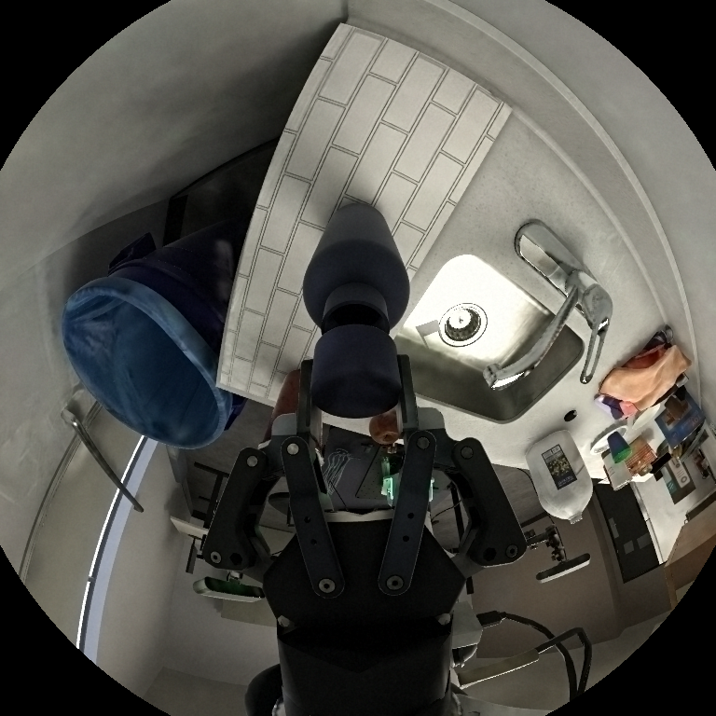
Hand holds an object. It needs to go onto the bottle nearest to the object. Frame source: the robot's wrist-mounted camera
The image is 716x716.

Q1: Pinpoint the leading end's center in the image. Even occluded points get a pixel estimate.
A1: (355, 353)

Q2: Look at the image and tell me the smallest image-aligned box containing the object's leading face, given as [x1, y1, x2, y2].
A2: [314, 322, 396, 377]

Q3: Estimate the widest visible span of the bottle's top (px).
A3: 69 px

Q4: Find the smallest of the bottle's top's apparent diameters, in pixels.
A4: 57 px

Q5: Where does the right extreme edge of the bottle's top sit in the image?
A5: (389, 331)

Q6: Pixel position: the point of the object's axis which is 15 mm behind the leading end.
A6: (355, 376)

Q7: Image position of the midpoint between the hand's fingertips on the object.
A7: (355, 363)

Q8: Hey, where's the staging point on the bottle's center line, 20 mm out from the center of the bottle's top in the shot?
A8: (354, 354)

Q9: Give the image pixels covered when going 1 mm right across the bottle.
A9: 1.9

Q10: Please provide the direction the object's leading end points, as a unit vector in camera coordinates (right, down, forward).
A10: [-0.02, -0.77, 0.64]

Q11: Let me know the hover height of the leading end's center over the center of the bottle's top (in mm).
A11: 10.1 mm

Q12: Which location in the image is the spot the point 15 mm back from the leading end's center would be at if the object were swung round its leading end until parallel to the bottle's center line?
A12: (355, 372)

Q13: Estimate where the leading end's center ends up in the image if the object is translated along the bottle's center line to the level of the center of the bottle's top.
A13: (355, 341)

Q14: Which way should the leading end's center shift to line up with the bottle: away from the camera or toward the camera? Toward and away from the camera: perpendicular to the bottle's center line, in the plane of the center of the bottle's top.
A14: Toward

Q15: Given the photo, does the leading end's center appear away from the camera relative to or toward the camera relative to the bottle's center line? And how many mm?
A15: Away, 6.9 mm

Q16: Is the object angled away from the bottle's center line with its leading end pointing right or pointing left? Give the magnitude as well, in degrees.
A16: Left, 2°

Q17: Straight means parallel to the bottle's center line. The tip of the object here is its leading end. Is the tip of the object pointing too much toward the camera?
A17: Yes

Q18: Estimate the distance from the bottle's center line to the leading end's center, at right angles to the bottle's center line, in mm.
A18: 6.9 mm
